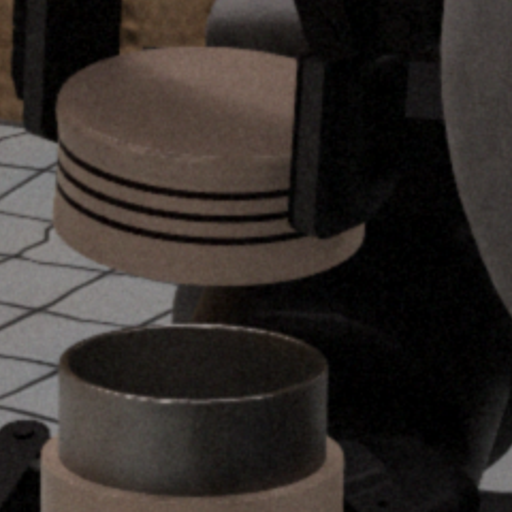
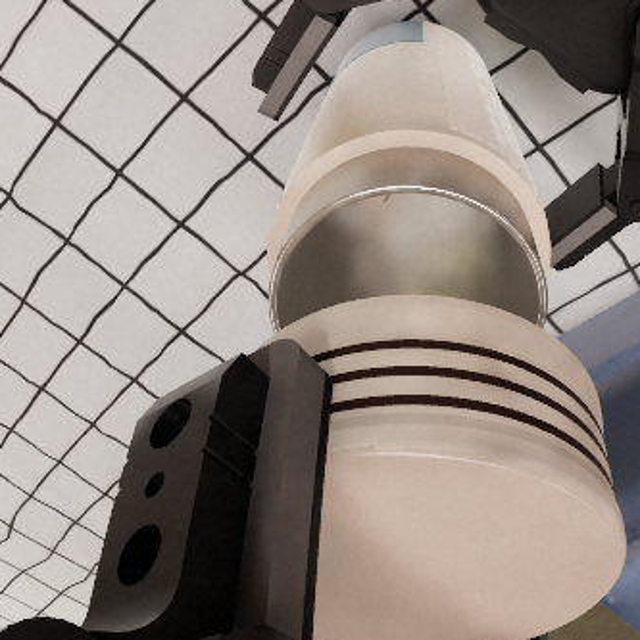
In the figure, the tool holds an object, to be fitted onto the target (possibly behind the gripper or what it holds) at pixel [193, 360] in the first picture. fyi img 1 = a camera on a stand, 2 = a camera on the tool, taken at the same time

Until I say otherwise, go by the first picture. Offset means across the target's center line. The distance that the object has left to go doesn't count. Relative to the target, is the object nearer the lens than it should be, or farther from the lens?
Nearer
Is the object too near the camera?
Yes
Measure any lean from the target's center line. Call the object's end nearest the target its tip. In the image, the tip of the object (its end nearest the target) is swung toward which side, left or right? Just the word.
left
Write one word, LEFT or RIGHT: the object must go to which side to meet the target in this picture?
LEFT
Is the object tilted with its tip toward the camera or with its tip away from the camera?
It's tilted 7.0° with its tip away from the camera.
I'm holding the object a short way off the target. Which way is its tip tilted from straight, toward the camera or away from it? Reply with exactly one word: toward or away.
away
